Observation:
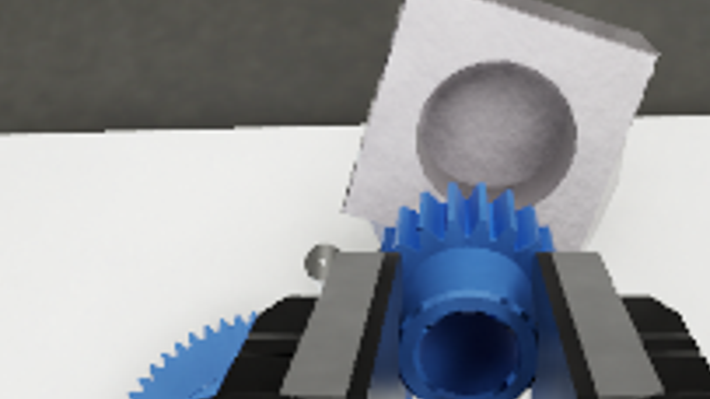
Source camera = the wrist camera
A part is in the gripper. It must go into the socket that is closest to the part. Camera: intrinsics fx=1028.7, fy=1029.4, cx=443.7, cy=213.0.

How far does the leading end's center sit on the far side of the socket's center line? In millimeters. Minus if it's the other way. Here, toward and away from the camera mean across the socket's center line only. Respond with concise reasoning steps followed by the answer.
Leading end at (466, 265), socket at (496, 139)
Gap along the axis ≈ 28.1 mm
Pushed straight in, it lands at (463, 188)
Its miss has a component of 45.7 px away from the camera
Scale that way ≈ 6.5 px/mm
Offset = 45.7 / 6.5 = 7.0 mm
Answer: 7.0

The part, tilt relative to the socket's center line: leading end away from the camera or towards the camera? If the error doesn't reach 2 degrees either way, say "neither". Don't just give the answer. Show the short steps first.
If it were straight, the part would be seen about 24° from end-on
It's seen about 28° from end-on
Its back end leans 28 - 24 = 4° away from the camera, so its leading end points towards the camera
Answer: Towards

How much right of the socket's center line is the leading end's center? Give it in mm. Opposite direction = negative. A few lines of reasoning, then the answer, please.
Leading end at (466, 265), socket at (496, 139)
Gap along the axis ≈ 28.1 mm
Pushed straight in, it lands at (463, 188)
Its miss has a component of 37.1 px left
Scale that way ≈ 6.83 px/mm
Offset = 37.1 / 6.83 = 5.4 mm
Answer: -5.4

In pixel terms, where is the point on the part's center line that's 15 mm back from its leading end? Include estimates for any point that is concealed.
(468, 330)

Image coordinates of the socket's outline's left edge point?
(415, 147)

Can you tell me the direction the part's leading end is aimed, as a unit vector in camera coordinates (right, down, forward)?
[0.01, -0.42, 0.91]

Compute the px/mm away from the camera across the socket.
6.6

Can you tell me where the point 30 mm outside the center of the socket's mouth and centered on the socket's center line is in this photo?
(507, 213)

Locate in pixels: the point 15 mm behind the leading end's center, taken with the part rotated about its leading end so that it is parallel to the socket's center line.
(469, 321)

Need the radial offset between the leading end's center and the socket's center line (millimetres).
8.9
